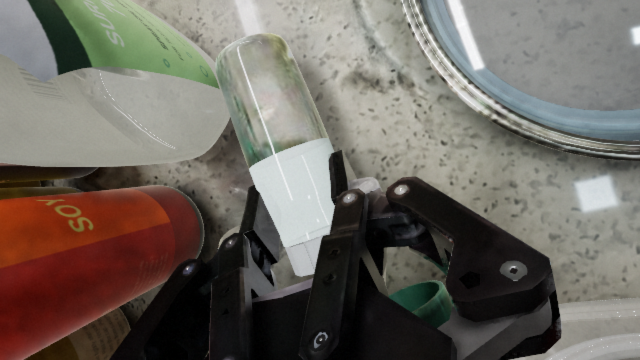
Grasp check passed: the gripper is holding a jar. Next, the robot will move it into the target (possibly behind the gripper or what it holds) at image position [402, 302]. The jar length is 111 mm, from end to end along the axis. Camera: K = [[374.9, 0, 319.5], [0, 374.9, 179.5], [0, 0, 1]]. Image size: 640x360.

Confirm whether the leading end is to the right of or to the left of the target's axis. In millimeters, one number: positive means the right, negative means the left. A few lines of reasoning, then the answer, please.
Leading end at [330, 260], target at [402, 302]
Gap along the axis ≈ 31.9 mm
Pushed straight in, it lands at [361, 320]
Its miss has a component of 44.8 px to the left
Scale that way ≈ 2.12 px/mm
Offset = 44.8 / 2.12 = 21.1 mm
=> -21.1
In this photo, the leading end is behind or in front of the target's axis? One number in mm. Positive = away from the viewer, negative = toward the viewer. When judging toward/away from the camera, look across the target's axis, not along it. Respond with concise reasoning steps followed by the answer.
Leading end at [330, 260], target at [402, 302]
Gap along the axis ≈ 31.9 mm
Pushed straight in, it lands at [361, 320]
Its miss has a component of 2.2 px away from the viewer
Scale that way ≈ 0.62 px/mm
Offset = 2.2 / 0.62 = 3.5 mm
=> 3.5
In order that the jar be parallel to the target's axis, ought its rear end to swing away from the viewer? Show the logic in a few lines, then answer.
If it were straight, the jar would be seen about 84° from end-on
It's seen about 80° from end-on
Its rear end leans 84 - 80 = 4° toward the viewer, so its leading end points away from the viewer
=> yes
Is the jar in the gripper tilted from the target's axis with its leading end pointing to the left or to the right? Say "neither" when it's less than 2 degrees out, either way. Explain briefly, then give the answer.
Leading end at [330, 260]
50 mm back along its center line: [292, 164]
If it were straight, that would be at [284, 169]
The difference has a component of 9.9 px to the right
At about 2.03 px/mm, that's 9.9 / 2.03 = 4.9 mm
Its rear end leans asin(4.9 / 50) = 6° that way, so its leading end points to the left
=> left
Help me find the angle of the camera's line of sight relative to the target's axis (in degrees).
74
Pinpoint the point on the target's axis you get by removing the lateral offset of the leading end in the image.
[370, 240]
